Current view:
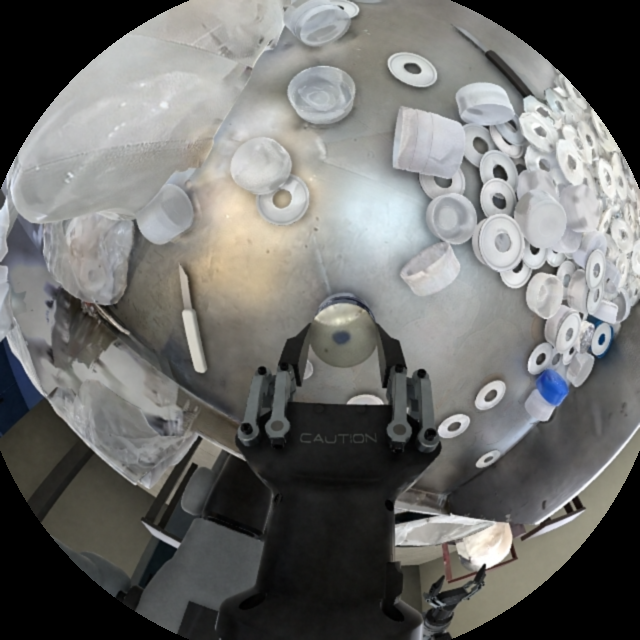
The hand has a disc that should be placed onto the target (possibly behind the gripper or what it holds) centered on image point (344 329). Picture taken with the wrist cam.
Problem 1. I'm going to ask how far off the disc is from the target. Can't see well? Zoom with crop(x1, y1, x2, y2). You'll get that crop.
crop(260, 260, 400, 400)
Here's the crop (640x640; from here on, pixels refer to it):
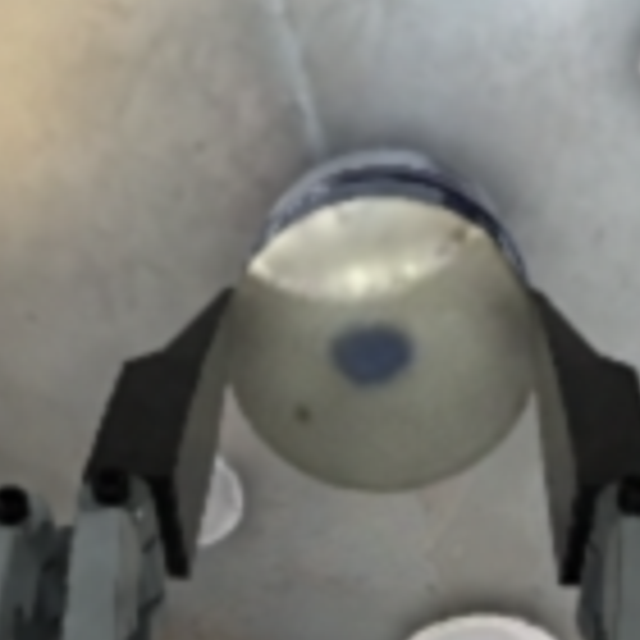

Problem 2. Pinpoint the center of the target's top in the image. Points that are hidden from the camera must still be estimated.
(384, 317)

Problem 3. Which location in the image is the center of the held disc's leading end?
(382, 349)

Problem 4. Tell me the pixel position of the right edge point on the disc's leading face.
(539, 352)

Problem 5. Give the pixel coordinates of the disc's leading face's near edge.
(384, 196)

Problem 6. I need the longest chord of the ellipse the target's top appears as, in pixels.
297 px

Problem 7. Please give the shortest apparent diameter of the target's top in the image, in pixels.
270 px

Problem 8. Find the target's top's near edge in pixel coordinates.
(386, 172)

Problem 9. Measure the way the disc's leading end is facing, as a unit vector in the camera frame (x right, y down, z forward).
[0.11, -0.31, 0.95]

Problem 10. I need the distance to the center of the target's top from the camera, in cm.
22.6 cm

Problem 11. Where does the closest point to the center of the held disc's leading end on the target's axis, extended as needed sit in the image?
(383, 379)

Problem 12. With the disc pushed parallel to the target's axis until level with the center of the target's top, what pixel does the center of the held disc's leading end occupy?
(383, 290)

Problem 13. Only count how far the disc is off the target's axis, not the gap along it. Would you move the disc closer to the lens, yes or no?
No

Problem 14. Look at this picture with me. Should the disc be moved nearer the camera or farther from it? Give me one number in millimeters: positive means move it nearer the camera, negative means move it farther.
-6.0 mm

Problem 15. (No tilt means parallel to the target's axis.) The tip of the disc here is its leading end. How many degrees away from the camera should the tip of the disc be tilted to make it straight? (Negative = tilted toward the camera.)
-3.6°

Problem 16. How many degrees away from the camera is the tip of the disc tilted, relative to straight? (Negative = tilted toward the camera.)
3.6°

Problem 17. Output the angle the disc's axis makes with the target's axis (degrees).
3.6°
